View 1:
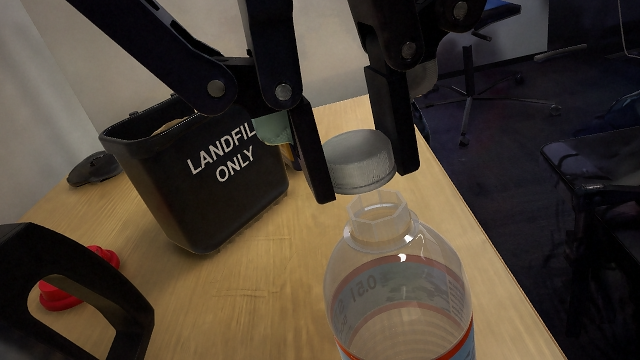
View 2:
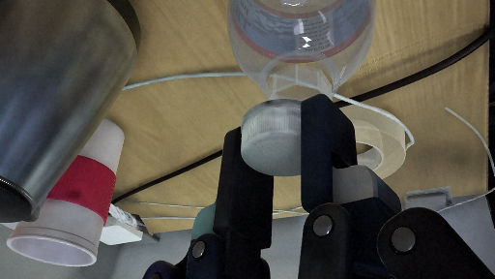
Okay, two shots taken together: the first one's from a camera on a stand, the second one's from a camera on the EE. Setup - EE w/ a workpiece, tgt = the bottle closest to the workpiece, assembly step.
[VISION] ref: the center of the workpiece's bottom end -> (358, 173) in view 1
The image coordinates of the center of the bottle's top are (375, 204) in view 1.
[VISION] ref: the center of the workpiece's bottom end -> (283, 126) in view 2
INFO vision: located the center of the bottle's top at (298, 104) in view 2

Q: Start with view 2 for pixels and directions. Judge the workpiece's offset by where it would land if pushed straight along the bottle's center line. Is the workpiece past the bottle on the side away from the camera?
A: No
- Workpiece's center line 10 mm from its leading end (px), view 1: (353, 150)
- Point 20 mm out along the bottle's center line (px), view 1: (366, 159)
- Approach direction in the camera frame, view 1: [0.24, 0.84, 0.49]
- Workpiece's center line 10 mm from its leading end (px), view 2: (283, 151)
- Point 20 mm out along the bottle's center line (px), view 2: (298, 150)
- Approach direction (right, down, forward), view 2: [0.08, -0.81, 0.58]
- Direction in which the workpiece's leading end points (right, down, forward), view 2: [0.07, -0.82, 0.56]
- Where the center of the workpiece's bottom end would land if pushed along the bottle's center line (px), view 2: (284, 98)
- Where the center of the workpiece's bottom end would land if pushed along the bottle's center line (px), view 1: (365, 199)

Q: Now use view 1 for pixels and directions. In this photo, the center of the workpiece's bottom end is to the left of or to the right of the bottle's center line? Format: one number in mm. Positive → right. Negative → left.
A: -3.7
